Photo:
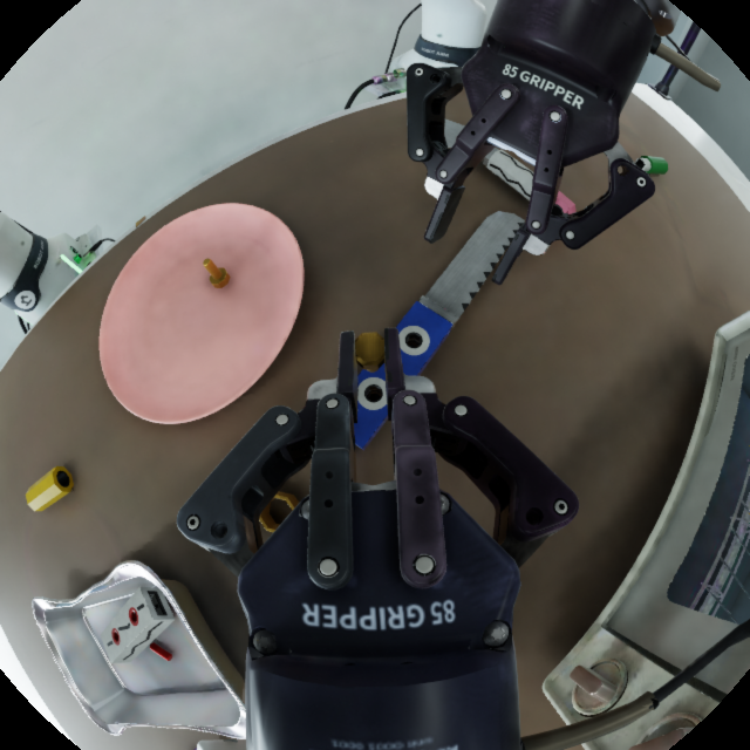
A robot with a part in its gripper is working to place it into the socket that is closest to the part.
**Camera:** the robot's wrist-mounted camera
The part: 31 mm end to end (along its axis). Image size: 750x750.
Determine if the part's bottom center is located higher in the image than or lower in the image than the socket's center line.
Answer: Higher
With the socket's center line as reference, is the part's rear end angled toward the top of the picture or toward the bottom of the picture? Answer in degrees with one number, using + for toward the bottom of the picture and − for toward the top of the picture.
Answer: 1
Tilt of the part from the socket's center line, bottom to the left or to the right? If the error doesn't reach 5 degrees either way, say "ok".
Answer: ok
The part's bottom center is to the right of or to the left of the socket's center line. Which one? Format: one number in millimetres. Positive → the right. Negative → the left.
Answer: 1
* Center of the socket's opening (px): (373, 393)
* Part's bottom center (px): (372, 366)
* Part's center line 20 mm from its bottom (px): (370, 354)
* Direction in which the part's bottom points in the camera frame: [0.04, 0.25, 0.97]
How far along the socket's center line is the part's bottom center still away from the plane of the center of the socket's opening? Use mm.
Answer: Hard to tell from nearly end-on: probably 14 to 36 mm. A side view would settle it.
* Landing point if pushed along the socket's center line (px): (374, 379)
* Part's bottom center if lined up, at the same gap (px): (371, 382)
